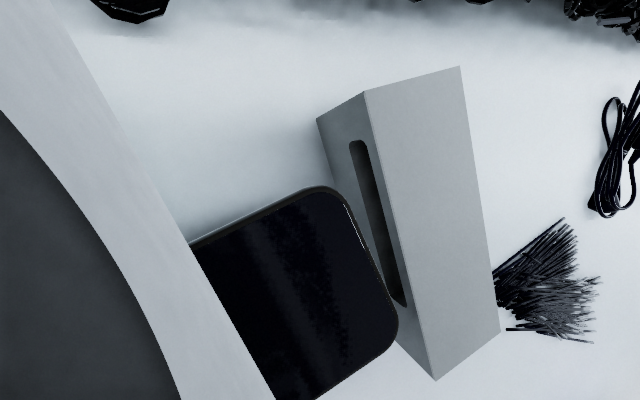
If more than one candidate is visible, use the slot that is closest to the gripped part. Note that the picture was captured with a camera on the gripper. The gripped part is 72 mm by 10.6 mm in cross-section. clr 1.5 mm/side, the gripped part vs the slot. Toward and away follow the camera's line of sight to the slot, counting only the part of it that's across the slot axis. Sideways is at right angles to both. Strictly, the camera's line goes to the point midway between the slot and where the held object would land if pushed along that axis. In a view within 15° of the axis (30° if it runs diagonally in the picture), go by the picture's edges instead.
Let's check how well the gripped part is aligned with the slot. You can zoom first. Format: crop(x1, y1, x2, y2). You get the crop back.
crop(230, 70, 560, 400)
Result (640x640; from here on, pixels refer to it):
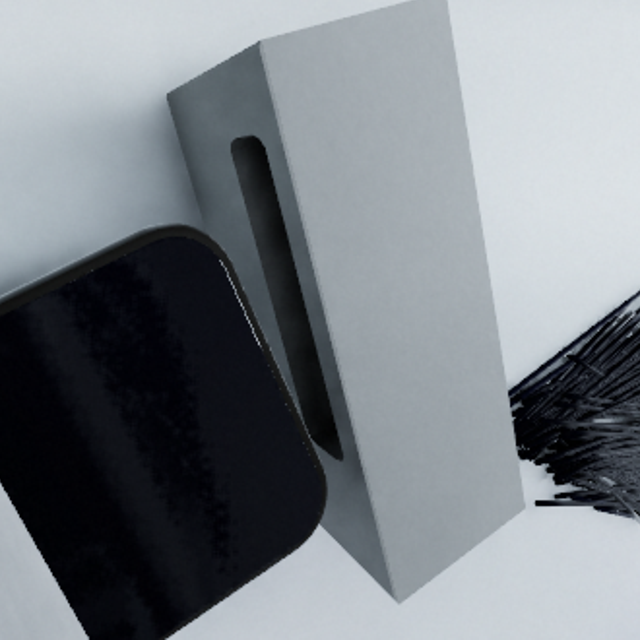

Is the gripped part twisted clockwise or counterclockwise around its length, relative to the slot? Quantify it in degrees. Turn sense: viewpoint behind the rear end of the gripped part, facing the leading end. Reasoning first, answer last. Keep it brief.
Across its leading end, its midline runs from (215, 234) to (324, 478)
Matched to the slot, that would run from (221, 235) to (315, 469)
So it's rolled about 7° counterclockwise
So: Counterclockwise, 7°

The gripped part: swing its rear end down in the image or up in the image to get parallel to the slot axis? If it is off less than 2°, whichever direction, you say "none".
Up

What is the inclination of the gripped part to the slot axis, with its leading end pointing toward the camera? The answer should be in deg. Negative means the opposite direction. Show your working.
If it were straight, the gripped part would be seen about 68° from end-on
It's seen about 74° from end-on
Its rear end leans 74 - 68 = 6° away from the camera, so its leading end points toward the camera
So: 6

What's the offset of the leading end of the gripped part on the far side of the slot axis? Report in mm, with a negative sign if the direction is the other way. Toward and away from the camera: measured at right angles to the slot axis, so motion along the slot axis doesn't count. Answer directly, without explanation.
-0.4

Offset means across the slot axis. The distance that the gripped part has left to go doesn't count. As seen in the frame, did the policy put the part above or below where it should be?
Below

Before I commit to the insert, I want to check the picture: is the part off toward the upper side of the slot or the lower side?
It's off toward the lower side in the picture.
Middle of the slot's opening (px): (288, 307)
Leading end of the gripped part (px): (272, 361)
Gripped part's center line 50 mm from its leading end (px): (45, 492)
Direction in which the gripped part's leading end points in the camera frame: [0.88, -0.44, 0.20]
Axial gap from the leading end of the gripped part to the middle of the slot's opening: 9.3 mm
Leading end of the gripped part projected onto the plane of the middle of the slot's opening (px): (308, 342)
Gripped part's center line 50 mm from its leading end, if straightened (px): (34, 481)
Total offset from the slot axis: 8.4 mm
